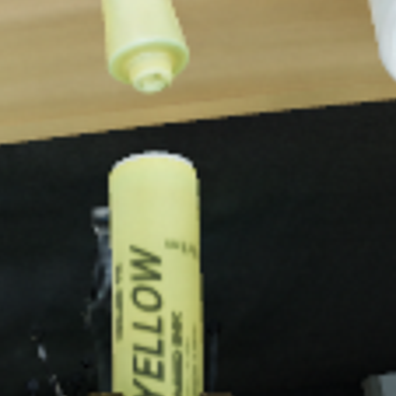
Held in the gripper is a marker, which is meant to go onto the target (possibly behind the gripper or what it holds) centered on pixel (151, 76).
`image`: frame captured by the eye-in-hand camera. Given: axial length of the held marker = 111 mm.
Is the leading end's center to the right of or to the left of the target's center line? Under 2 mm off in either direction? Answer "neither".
Left
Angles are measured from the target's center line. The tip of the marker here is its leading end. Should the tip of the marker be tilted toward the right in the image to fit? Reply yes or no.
no
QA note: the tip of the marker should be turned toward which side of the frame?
Left
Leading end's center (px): x=152, y=170
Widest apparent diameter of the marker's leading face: 86 px
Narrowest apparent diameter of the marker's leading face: 38 px
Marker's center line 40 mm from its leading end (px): x=158, y=355
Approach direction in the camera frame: [-0.09, -0.92, 0.37]
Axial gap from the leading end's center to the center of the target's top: 23 mm
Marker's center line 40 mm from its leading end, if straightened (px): x=183, y=352
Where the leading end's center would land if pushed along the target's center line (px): x=135, y=78
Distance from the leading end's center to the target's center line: 4 mm
